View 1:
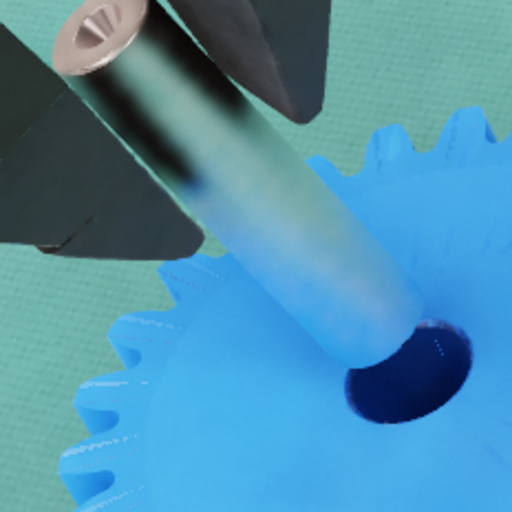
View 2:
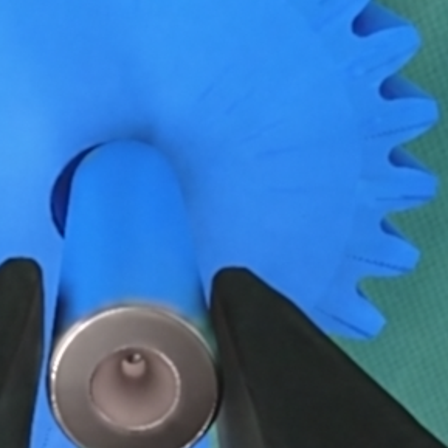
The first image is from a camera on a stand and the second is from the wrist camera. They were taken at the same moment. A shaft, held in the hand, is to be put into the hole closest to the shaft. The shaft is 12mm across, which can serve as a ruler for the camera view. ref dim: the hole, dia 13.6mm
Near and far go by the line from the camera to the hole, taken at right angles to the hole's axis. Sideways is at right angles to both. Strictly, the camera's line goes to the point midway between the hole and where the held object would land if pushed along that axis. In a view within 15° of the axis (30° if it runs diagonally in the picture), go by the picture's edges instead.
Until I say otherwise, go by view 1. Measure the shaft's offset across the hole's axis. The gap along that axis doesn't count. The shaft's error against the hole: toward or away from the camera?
Away
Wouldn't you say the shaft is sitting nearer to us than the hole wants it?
No
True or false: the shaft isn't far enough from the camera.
False
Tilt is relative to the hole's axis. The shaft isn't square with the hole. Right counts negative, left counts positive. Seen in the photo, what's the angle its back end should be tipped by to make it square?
-13°
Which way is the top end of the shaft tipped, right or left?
It's tipped left.
